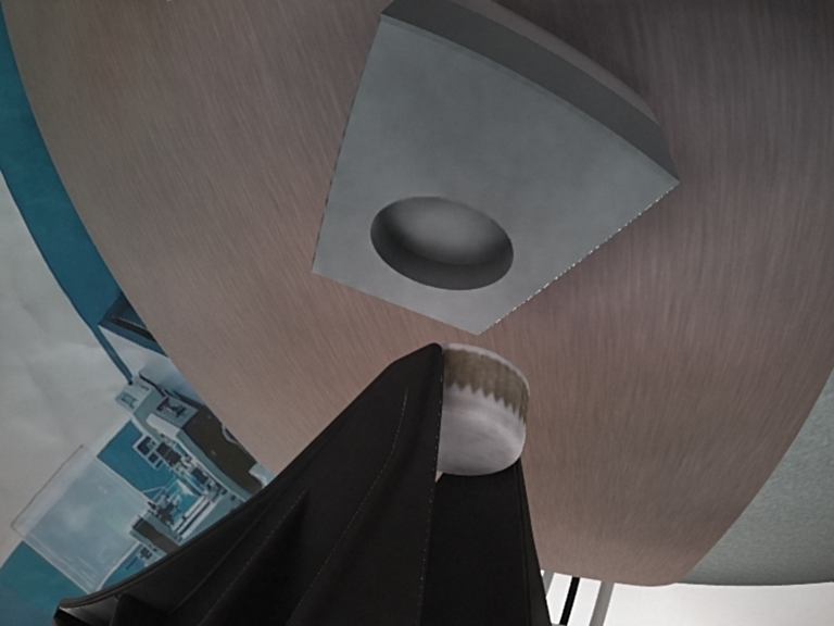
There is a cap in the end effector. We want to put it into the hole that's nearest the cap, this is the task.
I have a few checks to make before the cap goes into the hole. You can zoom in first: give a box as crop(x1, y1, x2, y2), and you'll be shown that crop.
crop(280, 100, 740, 560)
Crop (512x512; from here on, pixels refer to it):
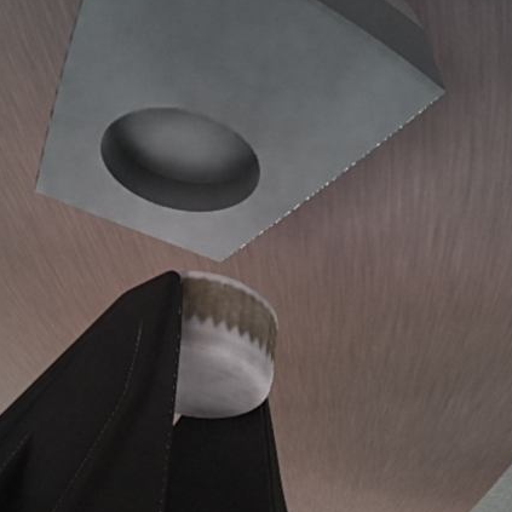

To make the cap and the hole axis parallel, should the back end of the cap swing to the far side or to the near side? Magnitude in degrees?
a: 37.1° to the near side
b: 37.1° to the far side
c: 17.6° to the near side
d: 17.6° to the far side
d

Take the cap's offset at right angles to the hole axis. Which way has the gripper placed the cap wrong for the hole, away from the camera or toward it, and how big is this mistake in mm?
Away from the camera, 7 mm.

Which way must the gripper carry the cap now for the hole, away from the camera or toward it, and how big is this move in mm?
Toward the camera, 7 mm.
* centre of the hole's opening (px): (178,166)
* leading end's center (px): (202,321)
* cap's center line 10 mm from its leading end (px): (194,363)
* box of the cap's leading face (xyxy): [130, 269, 277, 361]
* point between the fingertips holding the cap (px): (198,335)
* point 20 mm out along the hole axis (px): (158,245)
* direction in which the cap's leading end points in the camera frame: [0.23, -0.67, 0.70]
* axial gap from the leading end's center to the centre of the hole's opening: 31 mm
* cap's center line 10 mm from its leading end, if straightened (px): (193,368)
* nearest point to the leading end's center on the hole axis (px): (145,296)
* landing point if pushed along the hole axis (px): (226,195)
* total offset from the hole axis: 14 mm
